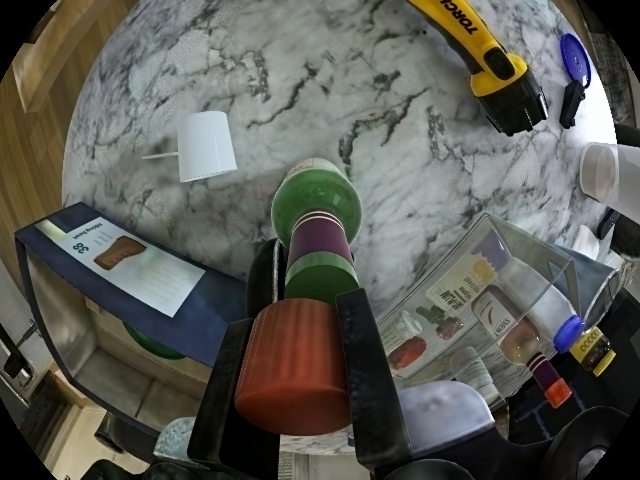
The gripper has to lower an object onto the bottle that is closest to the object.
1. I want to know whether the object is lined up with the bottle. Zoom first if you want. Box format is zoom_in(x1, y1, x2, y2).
zoom_in(190, 220, 430, 460)
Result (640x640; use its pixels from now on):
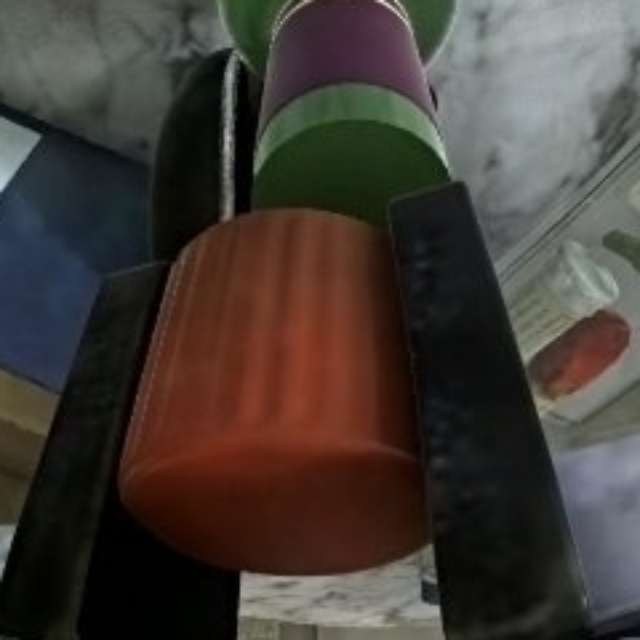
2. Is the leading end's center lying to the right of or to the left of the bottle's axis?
Left
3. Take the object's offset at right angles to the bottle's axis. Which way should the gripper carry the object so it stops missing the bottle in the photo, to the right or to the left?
It should carry it to the right.
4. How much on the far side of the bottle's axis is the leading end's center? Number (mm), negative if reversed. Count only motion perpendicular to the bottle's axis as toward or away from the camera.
4
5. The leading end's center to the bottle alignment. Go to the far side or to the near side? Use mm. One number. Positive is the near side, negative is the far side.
4
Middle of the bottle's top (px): [352, 209]
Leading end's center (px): [298, 308]
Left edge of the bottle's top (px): [249, 209]
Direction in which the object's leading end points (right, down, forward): [-0.02, -0.41, 0.91]
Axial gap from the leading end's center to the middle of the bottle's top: 10 mm
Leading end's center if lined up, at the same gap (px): [357, 278]
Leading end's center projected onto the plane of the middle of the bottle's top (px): [300, 238]
